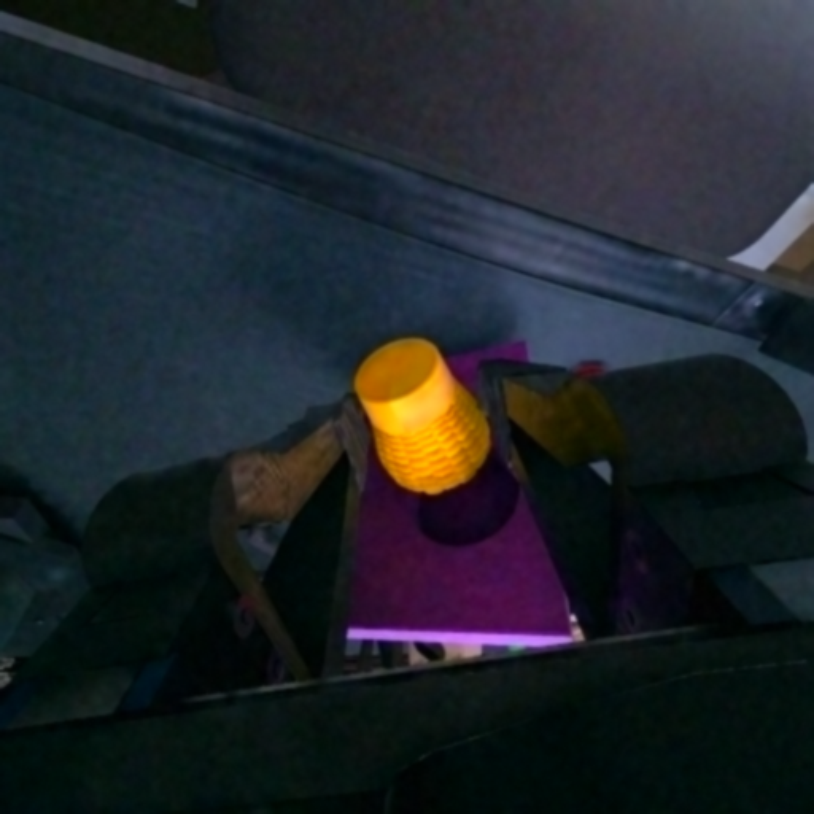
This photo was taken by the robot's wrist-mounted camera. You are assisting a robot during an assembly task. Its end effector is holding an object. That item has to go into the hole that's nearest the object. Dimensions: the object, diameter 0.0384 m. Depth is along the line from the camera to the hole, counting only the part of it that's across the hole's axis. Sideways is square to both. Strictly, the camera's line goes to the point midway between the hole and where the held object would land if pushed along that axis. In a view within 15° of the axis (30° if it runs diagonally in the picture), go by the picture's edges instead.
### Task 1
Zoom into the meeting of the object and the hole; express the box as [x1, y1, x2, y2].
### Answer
[310, 290, 610, 590]
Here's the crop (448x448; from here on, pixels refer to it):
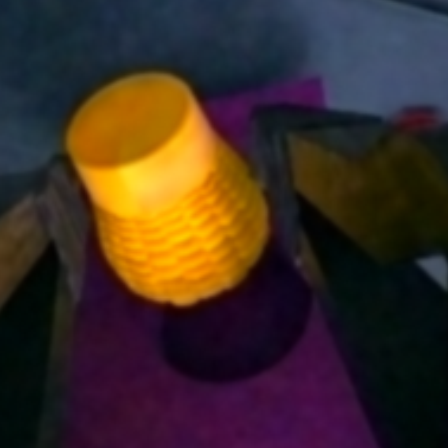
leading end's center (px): (190, 234)
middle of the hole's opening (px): (224, 297)
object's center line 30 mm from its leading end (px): (144, 150)
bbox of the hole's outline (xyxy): [145, 226, 311, 383]
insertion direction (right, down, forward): [0.36, 0.62, 0.69]
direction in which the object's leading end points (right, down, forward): [0.36, 0.64, 0.68]
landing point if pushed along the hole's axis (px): (206, 264)
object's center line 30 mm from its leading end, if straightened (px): (144, 152)
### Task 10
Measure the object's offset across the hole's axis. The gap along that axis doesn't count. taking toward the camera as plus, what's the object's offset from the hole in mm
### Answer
-10.6 mm
